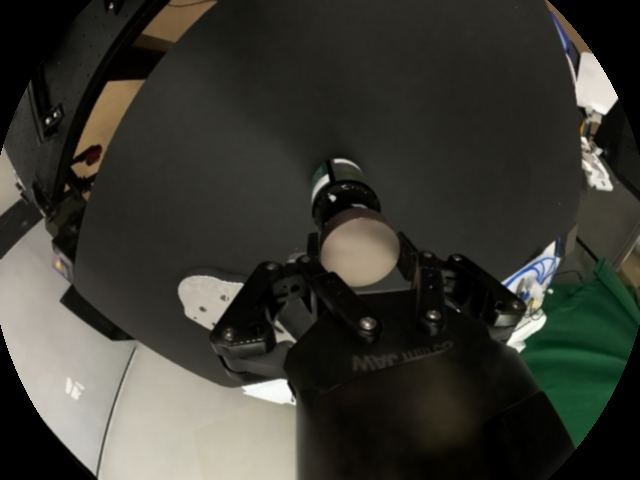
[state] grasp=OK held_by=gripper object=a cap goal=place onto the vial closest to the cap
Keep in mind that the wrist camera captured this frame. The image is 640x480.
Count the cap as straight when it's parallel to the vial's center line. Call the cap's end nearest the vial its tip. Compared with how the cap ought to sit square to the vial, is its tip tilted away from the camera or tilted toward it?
Away from the camera
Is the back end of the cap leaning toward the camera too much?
Yes
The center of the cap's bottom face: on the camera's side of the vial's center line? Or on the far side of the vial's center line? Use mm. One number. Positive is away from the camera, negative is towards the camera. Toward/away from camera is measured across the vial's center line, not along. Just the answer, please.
-3.2
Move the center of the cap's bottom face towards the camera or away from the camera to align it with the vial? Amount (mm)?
away, 3.2 mm
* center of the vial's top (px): (351, 230)
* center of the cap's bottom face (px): (356, 242)
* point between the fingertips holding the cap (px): (354, 241)
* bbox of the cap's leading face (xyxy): [319, 207, 392, 271]
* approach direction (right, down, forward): [-0.03, -0.57, 0.82]
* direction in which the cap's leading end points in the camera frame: [-0.03, -0.50, 0.86]
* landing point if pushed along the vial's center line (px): (352, 226)
